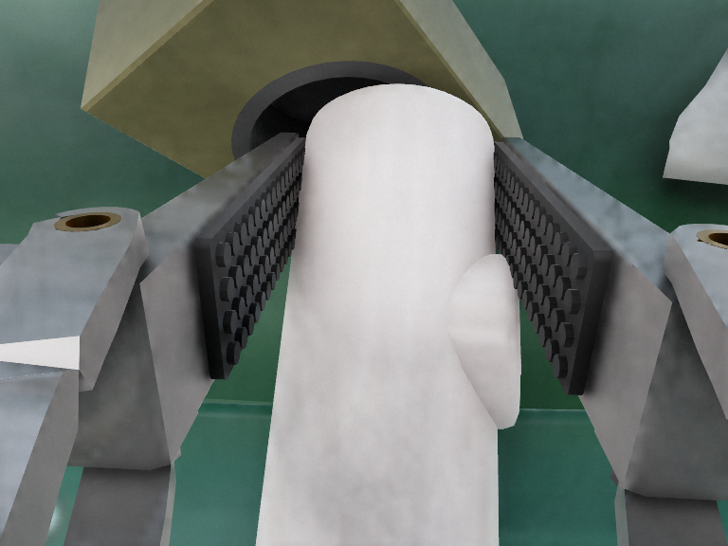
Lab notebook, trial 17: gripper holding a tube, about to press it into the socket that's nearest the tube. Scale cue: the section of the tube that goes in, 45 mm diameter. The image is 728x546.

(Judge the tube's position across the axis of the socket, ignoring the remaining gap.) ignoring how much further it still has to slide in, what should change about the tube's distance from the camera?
make it farther
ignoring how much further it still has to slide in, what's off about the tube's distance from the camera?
it's too close
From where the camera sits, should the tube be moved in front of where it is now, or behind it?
behind
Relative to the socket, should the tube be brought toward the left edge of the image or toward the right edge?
It should be brought toward the left edge.
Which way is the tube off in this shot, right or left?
It's off to the right.
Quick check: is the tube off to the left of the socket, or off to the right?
It's off to the right.
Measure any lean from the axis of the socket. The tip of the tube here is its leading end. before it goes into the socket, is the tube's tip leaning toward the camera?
yes
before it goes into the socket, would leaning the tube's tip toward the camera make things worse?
yes
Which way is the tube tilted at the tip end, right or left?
Right
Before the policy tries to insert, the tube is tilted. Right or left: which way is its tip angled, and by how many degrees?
Right, 11 degrees
